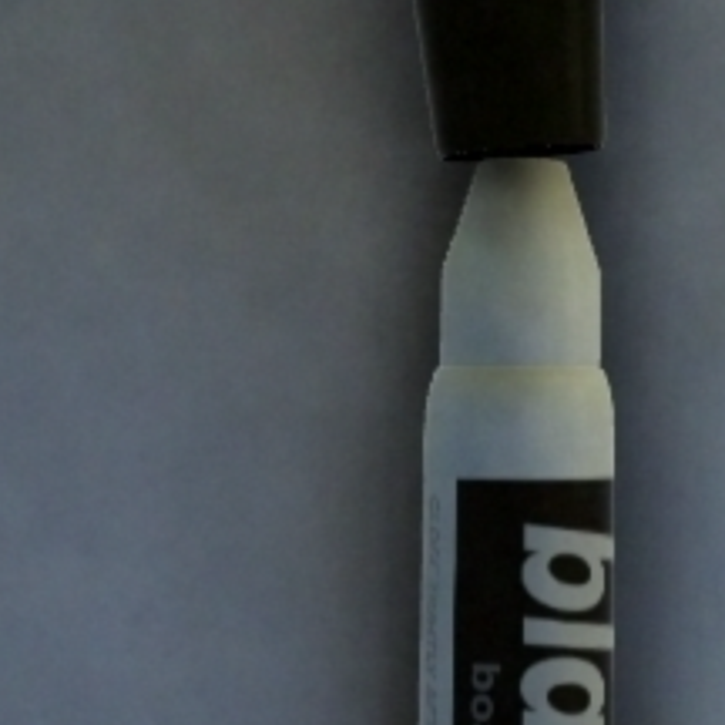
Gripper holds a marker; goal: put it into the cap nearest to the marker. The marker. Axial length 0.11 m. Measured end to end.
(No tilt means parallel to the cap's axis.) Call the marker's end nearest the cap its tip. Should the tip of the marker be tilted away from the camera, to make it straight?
No
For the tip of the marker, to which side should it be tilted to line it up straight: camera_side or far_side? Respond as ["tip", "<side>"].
["tip", "camera_side"]
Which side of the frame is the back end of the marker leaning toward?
Left
